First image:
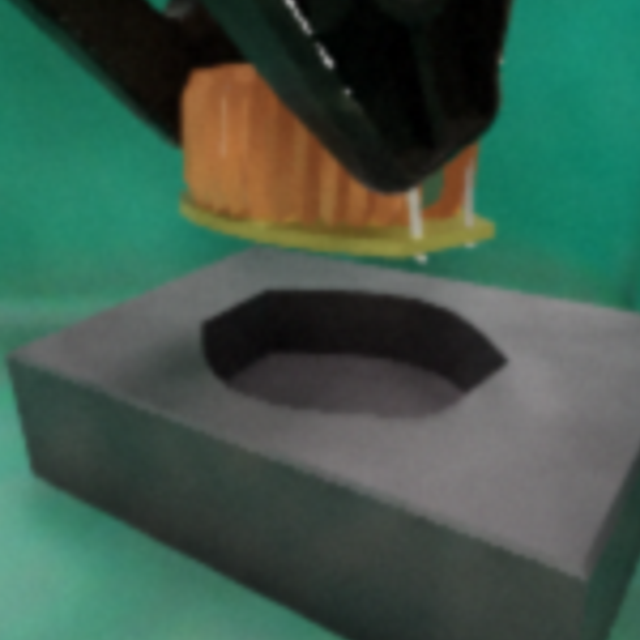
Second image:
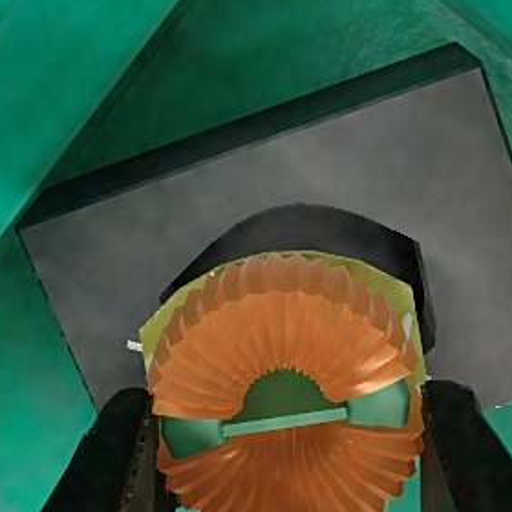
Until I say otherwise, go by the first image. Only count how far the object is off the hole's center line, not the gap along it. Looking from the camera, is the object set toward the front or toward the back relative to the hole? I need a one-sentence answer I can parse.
It is set toward the back.

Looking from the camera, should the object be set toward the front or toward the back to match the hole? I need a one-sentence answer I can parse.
It should be set toward the front.

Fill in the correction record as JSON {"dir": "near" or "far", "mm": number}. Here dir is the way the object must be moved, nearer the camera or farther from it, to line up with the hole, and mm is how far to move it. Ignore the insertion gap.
{"dir": "near", "mm": 2}

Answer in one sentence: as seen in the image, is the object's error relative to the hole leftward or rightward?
Its error is leftward.

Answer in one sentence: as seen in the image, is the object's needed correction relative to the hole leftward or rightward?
Its needed correction is rightward.

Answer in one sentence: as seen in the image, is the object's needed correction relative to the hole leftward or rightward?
Its needed correction is rightward.

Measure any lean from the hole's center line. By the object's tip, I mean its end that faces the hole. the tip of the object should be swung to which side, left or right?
right

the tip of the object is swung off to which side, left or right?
left

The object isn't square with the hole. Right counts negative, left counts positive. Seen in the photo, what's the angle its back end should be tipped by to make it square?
5°

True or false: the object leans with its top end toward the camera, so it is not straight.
False

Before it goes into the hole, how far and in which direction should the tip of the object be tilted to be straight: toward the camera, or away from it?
5° away from the camera

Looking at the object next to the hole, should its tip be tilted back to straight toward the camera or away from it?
Its tip should be tilted back away from the camera.
